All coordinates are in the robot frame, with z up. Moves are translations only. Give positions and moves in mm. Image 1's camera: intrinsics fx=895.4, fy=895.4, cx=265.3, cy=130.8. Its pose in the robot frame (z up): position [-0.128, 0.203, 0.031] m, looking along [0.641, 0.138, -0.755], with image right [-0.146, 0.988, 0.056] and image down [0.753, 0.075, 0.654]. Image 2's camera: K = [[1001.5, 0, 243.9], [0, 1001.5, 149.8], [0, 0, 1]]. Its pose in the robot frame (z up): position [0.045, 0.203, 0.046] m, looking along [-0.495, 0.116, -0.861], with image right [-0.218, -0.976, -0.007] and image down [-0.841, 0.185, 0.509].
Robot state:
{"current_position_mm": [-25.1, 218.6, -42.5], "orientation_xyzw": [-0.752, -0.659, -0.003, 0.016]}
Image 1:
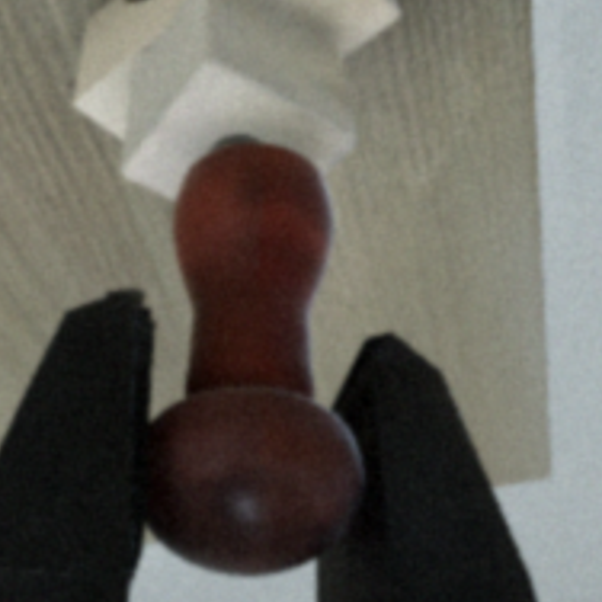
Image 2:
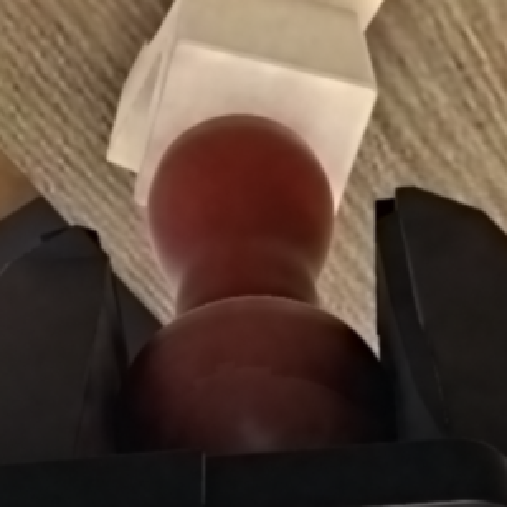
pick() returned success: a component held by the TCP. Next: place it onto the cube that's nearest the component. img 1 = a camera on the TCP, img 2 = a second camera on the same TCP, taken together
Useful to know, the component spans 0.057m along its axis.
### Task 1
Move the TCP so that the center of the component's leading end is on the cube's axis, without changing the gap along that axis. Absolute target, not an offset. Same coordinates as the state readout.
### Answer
[-24.6, 216.3, -42.5]
